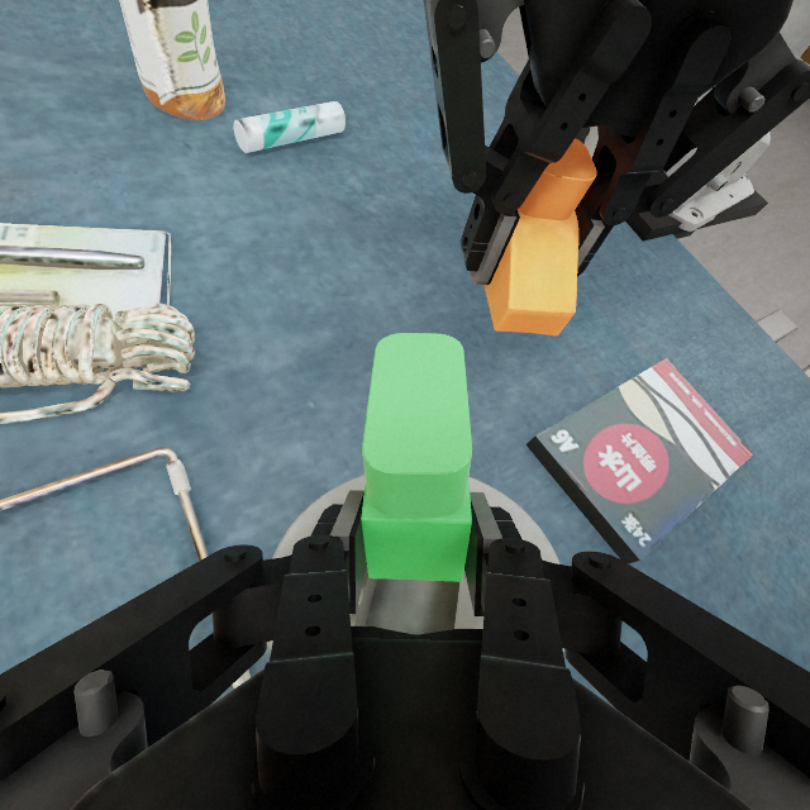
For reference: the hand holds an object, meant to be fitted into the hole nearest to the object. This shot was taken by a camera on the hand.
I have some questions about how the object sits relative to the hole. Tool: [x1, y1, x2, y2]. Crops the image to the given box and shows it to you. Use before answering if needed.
[280, 260, 750, 730]
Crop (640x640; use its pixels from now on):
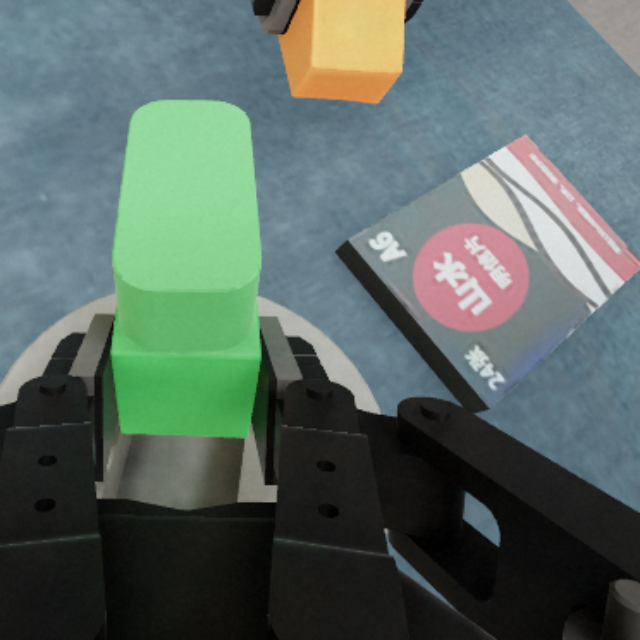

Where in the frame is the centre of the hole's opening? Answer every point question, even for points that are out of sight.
(184, 428)

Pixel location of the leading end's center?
(187, 328)

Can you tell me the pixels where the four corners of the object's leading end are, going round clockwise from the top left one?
(138, 243), (238, 245), (249, 439), (120, 435)

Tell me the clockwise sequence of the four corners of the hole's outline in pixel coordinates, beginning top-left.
(149, 329), (256, 346), (231, 563), (90, 534)

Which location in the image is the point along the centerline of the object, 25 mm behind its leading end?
(188, 271)

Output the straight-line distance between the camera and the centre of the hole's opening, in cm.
19.7 cm

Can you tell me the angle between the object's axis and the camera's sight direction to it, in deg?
35

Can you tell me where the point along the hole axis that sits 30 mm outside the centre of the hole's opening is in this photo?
(185, 365)

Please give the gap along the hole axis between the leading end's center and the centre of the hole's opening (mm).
29.0

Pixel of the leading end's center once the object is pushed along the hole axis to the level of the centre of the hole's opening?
(185, 389)

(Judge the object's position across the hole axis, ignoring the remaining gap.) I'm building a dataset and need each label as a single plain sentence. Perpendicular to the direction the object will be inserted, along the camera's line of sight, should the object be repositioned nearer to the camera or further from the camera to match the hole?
It should be repositioned nearer to the camera.

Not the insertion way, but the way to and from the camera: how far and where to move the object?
13.0 mm closer to the camera

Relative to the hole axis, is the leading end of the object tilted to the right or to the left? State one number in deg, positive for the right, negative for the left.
0

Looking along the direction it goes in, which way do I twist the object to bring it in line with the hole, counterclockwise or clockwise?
Twist it 9° clockwise.

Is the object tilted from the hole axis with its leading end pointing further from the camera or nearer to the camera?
further
